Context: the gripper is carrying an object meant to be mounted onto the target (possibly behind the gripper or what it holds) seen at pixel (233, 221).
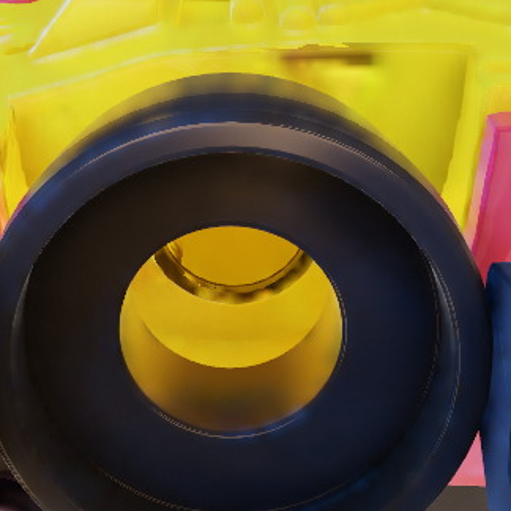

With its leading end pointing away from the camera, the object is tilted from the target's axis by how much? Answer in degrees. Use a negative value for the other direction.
2
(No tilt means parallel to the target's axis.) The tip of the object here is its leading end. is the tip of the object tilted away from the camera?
yes
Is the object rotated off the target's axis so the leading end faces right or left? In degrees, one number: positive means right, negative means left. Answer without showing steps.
0
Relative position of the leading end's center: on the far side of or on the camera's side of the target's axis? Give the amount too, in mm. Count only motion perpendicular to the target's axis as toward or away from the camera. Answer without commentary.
4.7 mm to the far side
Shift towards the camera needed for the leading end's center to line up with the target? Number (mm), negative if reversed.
4.7
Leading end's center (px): [229, 274]
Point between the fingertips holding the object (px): [230, 315]
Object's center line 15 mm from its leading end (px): [230, 331]
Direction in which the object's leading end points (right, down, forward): [0.05, -0.29, 0.95]
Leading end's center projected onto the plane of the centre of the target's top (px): [229, 261]
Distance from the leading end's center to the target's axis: 4.7 mm
